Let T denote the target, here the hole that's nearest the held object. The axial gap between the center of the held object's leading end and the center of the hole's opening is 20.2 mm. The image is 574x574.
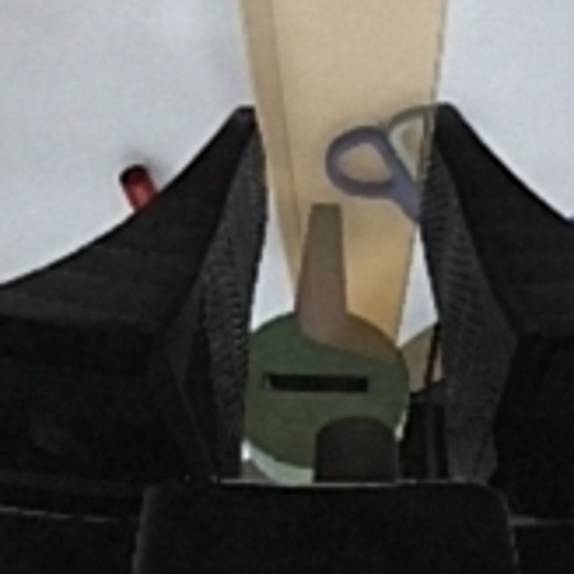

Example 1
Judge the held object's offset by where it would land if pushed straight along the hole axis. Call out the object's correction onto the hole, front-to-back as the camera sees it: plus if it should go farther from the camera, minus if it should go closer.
-3.4 mm

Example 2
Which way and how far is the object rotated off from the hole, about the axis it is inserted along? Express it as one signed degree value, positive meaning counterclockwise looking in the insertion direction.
-18°

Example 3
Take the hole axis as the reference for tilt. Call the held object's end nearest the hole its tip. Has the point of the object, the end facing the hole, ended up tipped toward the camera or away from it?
Away from it

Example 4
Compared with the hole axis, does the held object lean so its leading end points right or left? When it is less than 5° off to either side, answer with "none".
none

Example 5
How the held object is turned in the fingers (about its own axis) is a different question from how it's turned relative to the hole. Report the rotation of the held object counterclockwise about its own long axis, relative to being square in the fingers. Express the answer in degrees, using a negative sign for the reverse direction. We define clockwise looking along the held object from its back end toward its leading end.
-19

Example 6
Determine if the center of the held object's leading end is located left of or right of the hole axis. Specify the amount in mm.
right, 10.2 mm
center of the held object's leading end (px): (347, 347)
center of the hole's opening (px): (316, 383)
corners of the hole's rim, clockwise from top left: (266, 373), (368, 376), (368, 392), (265, 389)
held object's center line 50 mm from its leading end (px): (345, 283)
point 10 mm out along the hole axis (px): (315, 372)
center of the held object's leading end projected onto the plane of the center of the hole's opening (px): (348, 373)
